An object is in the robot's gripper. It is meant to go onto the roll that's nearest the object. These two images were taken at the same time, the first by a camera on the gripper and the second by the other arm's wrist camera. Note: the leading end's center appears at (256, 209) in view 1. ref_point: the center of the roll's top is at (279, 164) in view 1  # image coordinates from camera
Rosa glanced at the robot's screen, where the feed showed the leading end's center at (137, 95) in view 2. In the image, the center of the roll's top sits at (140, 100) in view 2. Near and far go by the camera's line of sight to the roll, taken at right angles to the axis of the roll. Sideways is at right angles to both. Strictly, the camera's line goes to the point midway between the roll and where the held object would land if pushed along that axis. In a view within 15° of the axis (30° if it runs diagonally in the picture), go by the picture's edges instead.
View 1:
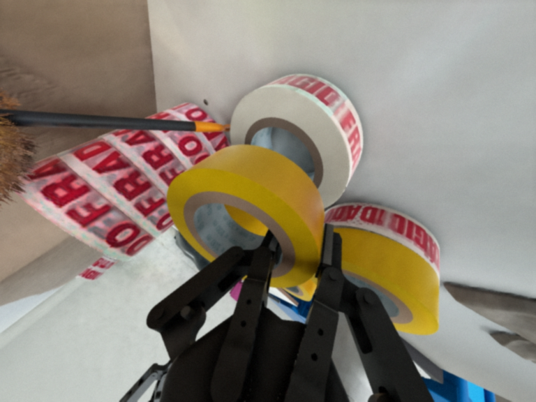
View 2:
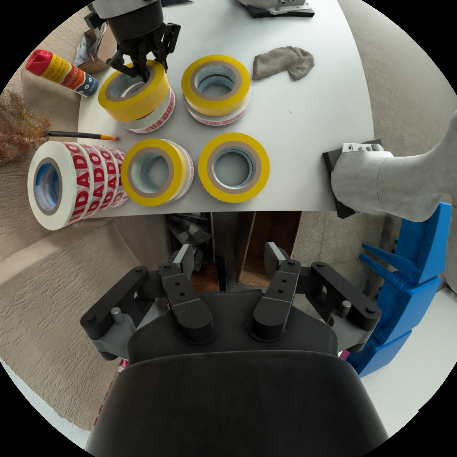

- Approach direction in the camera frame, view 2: [-0.02, -0.29, 0.96]
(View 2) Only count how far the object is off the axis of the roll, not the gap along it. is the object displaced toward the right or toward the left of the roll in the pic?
toward the right
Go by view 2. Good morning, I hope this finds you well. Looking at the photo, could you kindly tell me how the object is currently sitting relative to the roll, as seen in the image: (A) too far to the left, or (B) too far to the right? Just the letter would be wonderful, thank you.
B
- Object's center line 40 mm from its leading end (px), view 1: (236, 240)
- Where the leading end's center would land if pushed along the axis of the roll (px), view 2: (146, 103)
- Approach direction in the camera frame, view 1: [0.56, -0.65, 0.52]
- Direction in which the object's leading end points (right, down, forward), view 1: [0.35, -0.59, 0.73]
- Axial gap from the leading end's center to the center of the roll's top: 50.3 mm
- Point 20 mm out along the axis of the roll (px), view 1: (269, 175)
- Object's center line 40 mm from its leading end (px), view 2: (129, 82)
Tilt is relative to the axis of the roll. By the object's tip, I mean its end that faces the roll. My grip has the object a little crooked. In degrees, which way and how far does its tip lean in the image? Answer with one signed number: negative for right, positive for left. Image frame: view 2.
14°
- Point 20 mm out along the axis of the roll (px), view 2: (136, 97)
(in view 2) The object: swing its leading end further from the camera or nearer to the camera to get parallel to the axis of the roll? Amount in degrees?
Further, 11 degrees
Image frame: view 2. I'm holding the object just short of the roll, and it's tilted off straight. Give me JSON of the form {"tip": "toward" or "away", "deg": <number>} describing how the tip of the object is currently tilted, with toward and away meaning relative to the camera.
{"tip": "toward", "deg": 11}
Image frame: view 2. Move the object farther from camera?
Yes
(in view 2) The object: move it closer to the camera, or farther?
Farther
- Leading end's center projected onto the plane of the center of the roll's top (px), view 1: (282, 180)
